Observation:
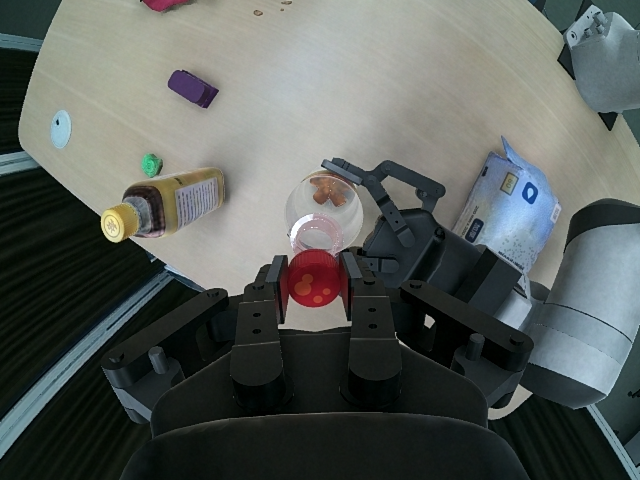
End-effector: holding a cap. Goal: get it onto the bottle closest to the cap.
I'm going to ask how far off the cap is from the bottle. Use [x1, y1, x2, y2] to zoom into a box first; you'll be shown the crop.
[260, 180, 390, 310]
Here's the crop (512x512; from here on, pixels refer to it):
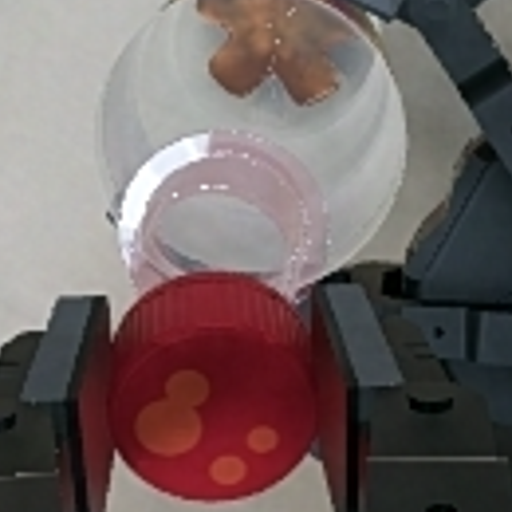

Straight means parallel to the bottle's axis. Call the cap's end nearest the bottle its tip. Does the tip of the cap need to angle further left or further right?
Further right

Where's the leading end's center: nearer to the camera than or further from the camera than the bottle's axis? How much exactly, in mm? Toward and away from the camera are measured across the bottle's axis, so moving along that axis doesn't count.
Further, 13.1 mm

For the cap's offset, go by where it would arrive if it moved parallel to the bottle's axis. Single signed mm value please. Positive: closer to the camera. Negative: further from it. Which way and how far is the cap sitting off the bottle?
-13.1

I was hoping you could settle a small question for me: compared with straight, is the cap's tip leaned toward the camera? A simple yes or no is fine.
Yes

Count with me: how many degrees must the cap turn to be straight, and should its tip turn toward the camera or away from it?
3.5 degrees, away from the camera.

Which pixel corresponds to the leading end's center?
[211, 362]

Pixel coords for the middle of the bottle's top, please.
[213, 267]

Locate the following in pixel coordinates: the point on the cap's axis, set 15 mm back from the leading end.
[215, 418]

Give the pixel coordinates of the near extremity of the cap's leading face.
[232, 271]

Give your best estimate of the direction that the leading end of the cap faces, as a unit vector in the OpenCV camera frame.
[-0.05, -0.40, 0.91]

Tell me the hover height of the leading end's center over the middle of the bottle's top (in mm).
3.2 mm

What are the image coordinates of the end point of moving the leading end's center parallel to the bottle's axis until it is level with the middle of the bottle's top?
[213, 352]

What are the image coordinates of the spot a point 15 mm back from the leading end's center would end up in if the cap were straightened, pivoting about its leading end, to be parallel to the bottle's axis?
[202, 410]
